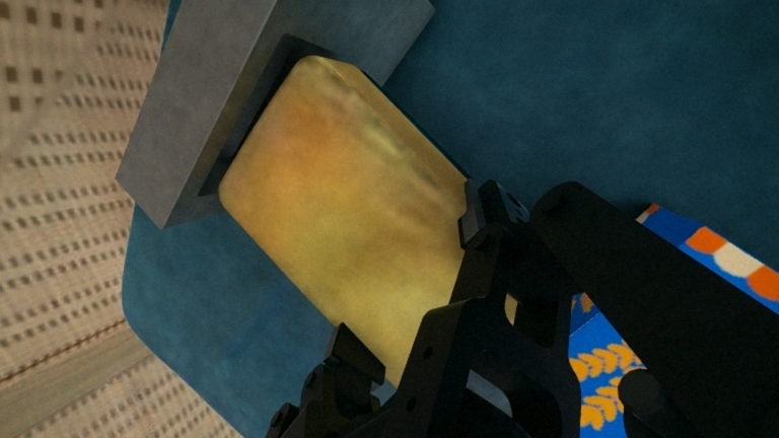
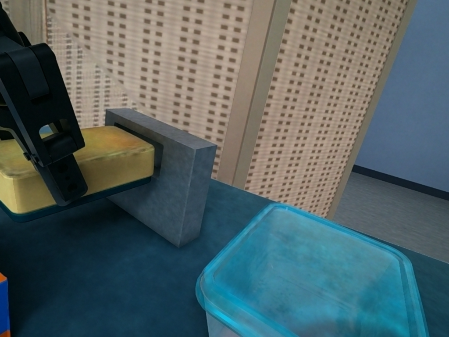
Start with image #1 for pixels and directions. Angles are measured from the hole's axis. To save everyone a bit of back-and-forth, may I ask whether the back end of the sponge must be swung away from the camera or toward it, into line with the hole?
Toward
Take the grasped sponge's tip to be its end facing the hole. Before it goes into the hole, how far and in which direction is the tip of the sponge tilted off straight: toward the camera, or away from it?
5° toward the camera
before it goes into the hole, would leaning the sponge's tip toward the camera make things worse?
yes
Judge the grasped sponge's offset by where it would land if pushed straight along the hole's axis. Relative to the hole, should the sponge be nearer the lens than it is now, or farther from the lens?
Farther
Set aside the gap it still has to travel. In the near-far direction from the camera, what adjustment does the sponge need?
Move it farther from the camera.
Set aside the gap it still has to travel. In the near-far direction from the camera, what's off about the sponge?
It's too near the camera.
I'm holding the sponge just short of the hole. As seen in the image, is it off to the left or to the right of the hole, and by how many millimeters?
To the right, 3.0 mm
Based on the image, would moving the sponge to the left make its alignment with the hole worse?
No
